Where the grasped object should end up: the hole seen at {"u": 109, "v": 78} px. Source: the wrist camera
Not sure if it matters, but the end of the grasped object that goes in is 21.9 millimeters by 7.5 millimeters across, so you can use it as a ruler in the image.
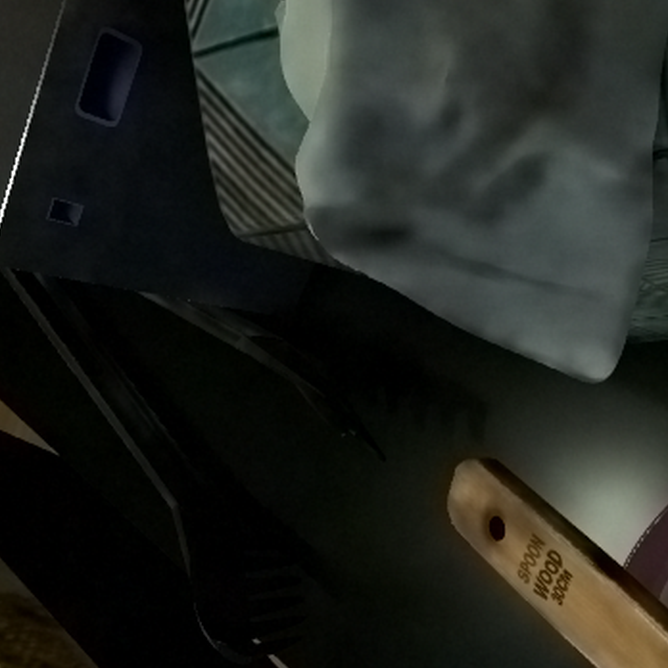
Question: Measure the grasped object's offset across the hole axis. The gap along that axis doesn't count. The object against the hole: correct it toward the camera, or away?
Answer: toward the camera

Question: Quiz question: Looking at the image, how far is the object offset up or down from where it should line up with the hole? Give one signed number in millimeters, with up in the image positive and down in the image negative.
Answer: -16 mm

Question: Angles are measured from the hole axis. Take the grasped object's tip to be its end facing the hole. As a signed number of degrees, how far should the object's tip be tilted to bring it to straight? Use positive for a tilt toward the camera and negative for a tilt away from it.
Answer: +15°

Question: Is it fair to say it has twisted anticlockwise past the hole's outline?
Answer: Yes
